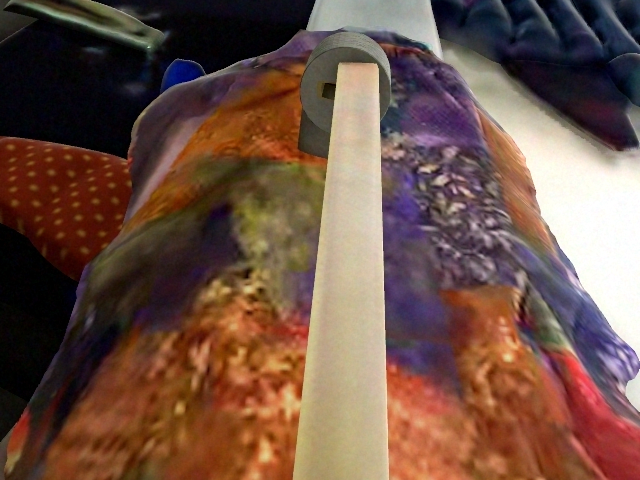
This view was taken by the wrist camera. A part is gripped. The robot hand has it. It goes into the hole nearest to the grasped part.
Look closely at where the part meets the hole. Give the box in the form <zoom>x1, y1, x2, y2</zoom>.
<zoom>270, 0, 440, 170</zoom>
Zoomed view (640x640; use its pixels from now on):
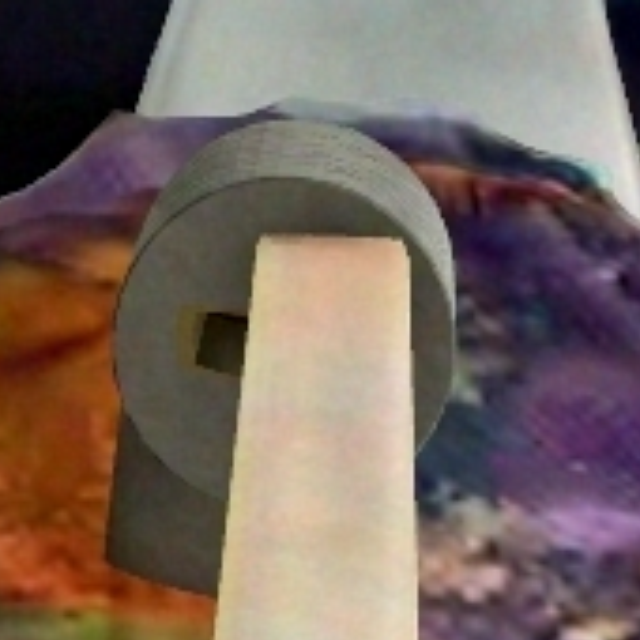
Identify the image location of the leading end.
(333, 243)
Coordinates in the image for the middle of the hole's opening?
(282, 353)
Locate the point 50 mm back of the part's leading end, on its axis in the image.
(326, 405)
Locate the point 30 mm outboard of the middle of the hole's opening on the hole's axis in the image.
(271, 429)
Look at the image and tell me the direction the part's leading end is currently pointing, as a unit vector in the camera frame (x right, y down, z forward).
[0.07, -0.64, 0.77]
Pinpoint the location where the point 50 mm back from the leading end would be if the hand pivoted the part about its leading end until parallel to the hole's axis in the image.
(320, 364)
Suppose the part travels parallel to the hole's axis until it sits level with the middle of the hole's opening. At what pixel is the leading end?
(333, 241)
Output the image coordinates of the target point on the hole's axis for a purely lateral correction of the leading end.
(282, 356)
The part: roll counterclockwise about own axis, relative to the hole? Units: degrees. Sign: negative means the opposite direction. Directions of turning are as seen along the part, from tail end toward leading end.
+7
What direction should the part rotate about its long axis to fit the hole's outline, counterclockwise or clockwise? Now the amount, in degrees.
clockwise, 7°
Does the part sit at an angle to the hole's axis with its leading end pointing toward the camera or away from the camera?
toward
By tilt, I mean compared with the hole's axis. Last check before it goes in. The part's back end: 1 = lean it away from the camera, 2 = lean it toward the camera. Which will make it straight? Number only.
2
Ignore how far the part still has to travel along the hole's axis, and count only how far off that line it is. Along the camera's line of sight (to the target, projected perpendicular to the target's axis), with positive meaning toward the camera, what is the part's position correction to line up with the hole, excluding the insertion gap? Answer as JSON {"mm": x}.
{"mm": -17}
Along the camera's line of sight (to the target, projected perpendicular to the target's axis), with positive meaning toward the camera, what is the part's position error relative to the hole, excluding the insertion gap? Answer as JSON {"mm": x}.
{"mm": 17}
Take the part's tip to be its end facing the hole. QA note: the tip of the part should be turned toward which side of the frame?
Right
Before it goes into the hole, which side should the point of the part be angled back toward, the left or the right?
It should be angled back toward the right.
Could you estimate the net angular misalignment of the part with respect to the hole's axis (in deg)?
6°
